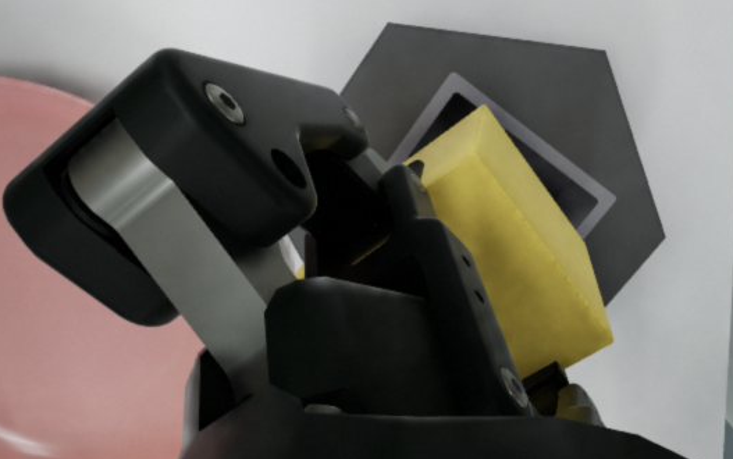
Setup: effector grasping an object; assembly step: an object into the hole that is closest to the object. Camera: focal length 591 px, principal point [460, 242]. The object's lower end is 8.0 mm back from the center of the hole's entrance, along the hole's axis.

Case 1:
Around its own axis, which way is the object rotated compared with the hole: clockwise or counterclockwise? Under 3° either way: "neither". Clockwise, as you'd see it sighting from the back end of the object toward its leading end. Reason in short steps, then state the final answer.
Across its leading end, its midline runs from [412, 155] to [515, 288]
Matched to the hole, that would run from [395, 172] to [533, 273]
So it's rolled about 16° clockwise
=> Clockwise

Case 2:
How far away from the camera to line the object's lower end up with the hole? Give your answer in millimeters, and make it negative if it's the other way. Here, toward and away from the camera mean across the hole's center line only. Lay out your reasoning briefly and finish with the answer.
Leading end at [466, 224], hole at [474, 220]
Gap along the axis ≈ 8.0 mm
Pushed straight in, it lands at [464, 217]
Its miss has a component of 5.6 px towards the camera
Scale that way ≈ 2.67 px/mm
Offset = 5.6 / 2.67 = 2.1 mm
=> +2.1

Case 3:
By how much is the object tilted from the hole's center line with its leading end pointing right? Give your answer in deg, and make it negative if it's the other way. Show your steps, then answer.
Leading end at [466, 224]
10 mm back along its center line: [464, 235]
If it were straight, that would be at [468, 233]
The difference has a component of 5.2 px left
At about 3.04 px/mm, that's 5.2 / 3.04 = 1.7 mm
Its back end leans asin(1.7 / 10) = 10° that way, so its leading end points right
=> +10

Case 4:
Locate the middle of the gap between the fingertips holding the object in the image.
[459, 257]

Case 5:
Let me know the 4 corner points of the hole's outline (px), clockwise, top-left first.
[455, 90], [599, 200], [491, 332], [348, 239]

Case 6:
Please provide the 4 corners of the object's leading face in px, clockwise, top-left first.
[346, 204], [484, 102], [586, 244], [450, 327]

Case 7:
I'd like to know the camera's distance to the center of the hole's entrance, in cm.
21.2 cm

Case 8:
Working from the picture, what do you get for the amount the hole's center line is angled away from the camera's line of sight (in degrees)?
18
